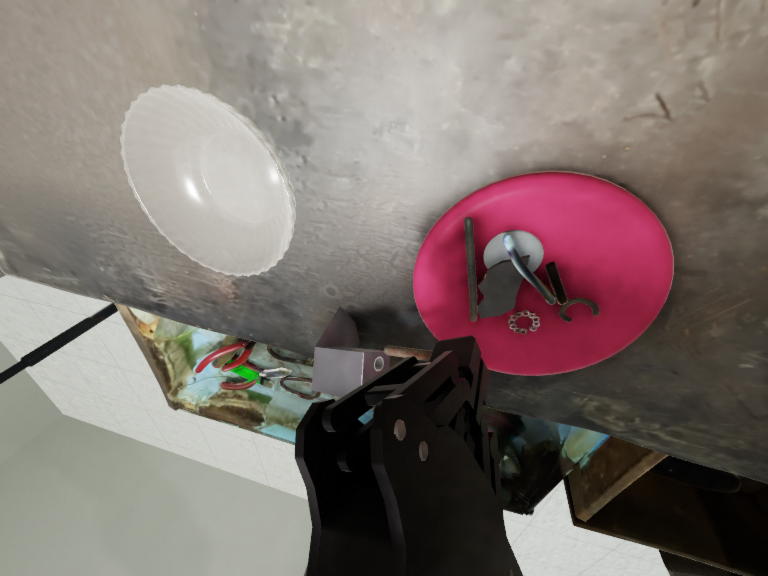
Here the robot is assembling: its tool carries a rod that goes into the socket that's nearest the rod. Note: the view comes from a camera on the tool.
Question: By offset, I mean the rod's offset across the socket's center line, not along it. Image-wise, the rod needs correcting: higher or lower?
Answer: Lower
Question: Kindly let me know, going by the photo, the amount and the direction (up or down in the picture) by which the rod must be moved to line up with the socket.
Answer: Down, 7.8 mm
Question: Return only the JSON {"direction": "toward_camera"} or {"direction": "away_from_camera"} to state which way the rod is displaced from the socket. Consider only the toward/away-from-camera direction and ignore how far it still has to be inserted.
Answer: {"direction": "toward_camera"}
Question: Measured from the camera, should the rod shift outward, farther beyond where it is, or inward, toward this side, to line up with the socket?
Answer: Outward
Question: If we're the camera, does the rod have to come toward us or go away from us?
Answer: away from us
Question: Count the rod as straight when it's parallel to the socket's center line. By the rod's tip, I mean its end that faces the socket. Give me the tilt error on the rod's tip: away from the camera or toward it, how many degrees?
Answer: Away from the camera, 8°
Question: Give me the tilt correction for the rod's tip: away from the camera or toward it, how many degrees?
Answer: Toward the camera, 8°
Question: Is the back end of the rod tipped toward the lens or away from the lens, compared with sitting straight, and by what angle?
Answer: Toward the lens, 8°
